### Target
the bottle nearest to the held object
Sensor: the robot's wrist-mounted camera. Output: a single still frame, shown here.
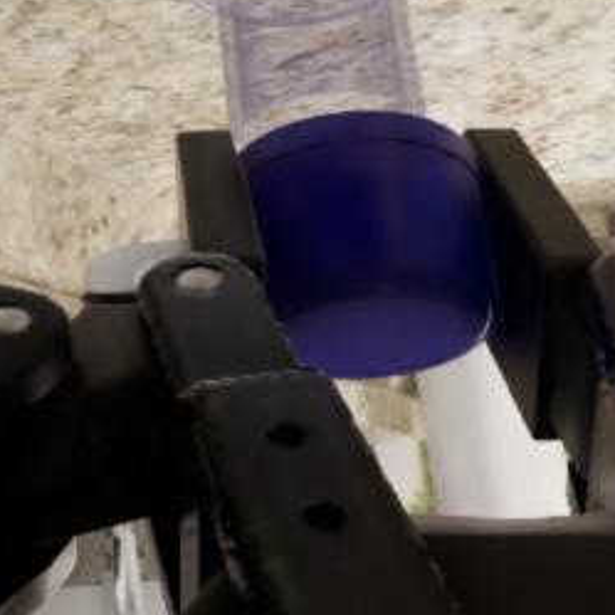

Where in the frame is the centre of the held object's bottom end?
(347, 173)

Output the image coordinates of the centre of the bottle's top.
(327, 122)

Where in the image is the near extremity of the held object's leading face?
(339, 110)

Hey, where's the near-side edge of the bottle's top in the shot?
(321, 89)

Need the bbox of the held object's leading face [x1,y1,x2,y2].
[225, 108, 473, 228]

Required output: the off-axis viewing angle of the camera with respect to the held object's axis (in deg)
62°

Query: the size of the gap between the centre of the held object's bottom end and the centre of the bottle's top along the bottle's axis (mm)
6 mm

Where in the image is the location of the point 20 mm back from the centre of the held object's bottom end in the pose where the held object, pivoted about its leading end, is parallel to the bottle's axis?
(371, 334)

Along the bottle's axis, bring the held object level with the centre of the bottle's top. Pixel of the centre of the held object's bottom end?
(340, 125)

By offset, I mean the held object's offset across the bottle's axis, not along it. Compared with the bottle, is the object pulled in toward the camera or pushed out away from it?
Pushed out

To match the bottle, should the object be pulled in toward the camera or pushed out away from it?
Pulled in

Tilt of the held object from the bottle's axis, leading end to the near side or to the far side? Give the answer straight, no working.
Far side
